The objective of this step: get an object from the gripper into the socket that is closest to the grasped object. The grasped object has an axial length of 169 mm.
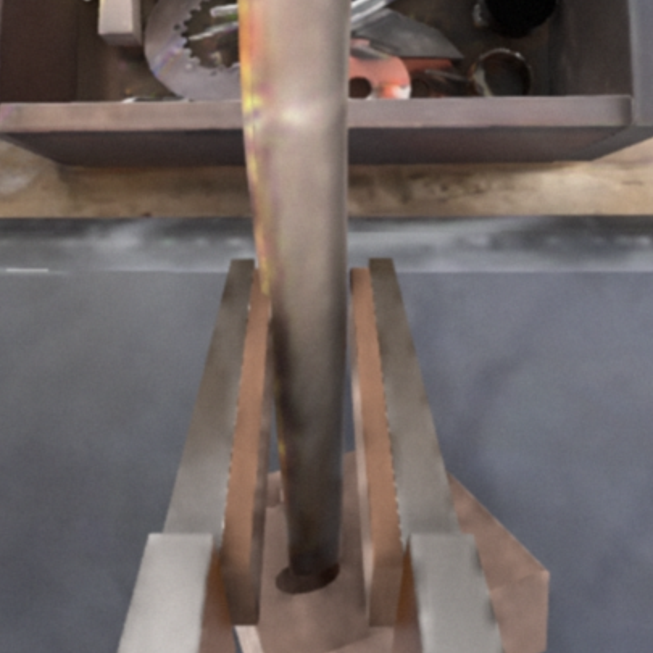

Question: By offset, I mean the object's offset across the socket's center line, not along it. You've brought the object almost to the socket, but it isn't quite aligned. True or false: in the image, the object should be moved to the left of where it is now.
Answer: True
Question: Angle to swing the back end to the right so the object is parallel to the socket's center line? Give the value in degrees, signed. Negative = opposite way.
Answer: -1
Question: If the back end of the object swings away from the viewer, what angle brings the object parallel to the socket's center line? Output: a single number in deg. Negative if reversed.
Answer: 11
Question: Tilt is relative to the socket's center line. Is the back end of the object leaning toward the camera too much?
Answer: Yes
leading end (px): (315, 564)
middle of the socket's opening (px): (307, 575)
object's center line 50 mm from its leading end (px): (312, 352)
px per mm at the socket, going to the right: 5.1
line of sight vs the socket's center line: 48 degrees
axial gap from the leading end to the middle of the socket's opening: 2.8 mm
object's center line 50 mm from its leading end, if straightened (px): (302, 326)
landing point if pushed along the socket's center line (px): (316, 576)
